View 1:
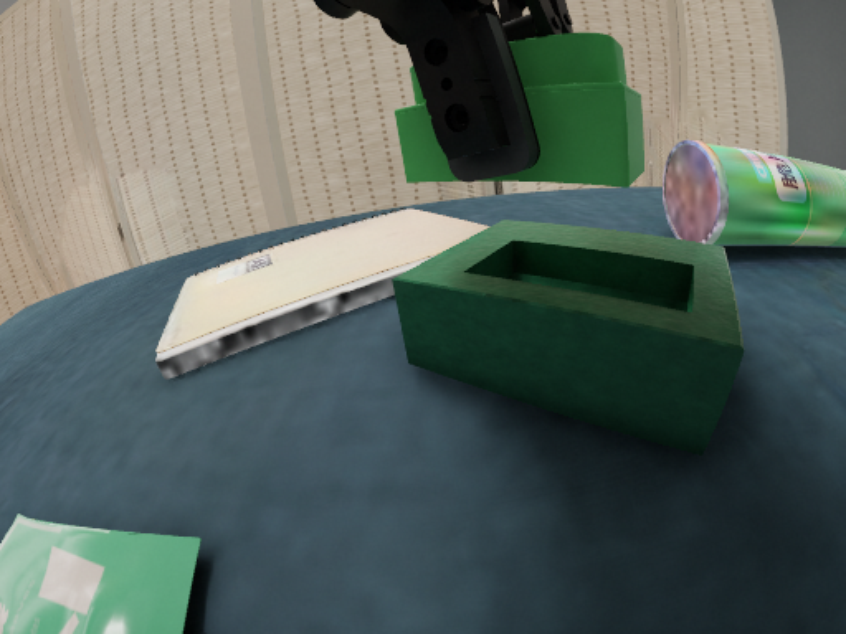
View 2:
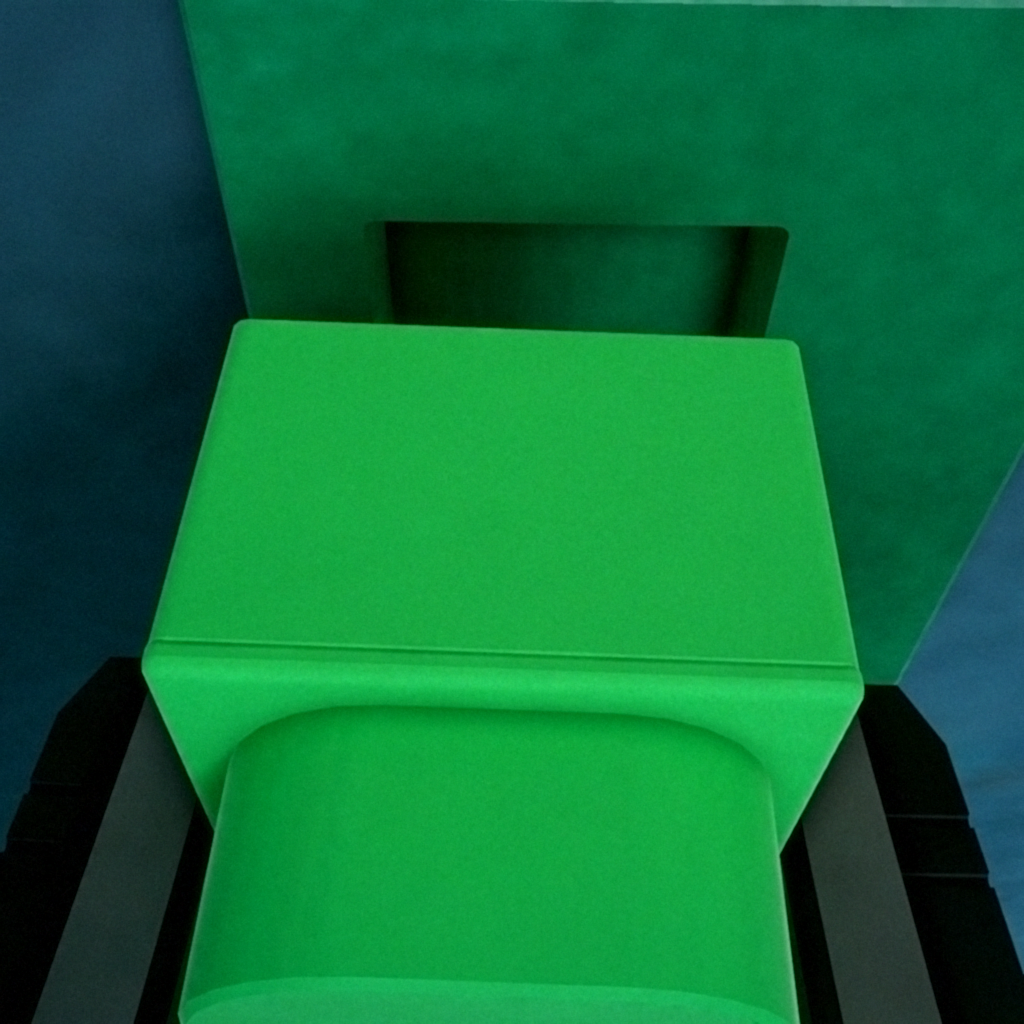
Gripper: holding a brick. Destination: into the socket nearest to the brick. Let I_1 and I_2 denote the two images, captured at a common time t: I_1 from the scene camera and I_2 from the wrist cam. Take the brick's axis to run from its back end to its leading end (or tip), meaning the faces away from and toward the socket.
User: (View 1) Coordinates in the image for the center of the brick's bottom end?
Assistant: (525, 172)
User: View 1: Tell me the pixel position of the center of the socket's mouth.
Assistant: (585, 267)
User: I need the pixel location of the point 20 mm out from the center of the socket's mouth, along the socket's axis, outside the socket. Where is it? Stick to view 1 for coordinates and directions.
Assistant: (585, 201)
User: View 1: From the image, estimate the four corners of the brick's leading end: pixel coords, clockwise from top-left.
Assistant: (405, 183), (463, 166), (644, 170), (628, 188)
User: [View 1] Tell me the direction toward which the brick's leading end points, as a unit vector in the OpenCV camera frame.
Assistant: [0.15, 0.87, 0.47]
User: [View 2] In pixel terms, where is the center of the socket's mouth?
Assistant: (559, 487)
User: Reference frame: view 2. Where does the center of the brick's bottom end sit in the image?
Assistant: (505, 635)
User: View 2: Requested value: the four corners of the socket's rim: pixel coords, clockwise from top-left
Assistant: (362, 220), (791, 226), (685, 658), (410, 655)
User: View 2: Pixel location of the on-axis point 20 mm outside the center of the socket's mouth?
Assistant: (563, 650)
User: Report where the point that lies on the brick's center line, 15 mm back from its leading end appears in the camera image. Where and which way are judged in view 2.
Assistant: (498, 817)
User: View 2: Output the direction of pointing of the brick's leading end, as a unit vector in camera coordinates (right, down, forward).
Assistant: [0.03, -0.78, 0.63]
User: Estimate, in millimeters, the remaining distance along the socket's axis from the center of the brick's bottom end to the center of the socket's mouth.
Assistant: 28.7 mm
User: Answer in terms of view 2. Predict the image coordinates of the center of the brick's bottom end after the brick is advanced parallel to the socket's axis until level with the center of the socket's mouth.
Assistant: (509, 376)
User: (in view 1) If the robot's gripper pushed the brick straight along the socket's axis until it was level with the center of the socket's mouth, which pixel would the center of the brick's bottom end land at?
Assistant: (531, 265)
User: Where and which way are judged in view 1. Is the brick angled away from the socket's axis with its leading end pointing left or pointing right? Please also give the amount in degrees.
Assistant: 0°
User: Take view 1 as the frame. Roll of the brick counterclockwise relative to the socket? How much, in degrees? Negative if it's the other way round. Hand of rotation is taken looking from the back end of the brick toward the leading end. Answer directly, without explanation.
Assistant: -1
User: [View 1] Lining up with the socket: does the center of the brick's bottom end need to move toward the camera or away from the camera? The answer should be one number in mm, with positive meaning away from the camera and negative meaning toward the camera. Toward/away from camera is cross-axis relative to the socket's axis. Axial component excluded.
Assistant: -0.3
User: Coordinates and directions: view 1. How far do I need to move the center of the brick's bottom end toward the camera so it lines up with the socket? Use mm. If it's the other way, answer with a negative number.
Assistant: 0.3
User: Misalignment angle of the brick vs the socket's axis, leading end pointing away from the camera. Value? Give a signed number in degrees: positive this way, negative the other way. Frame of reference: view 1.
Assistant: 1
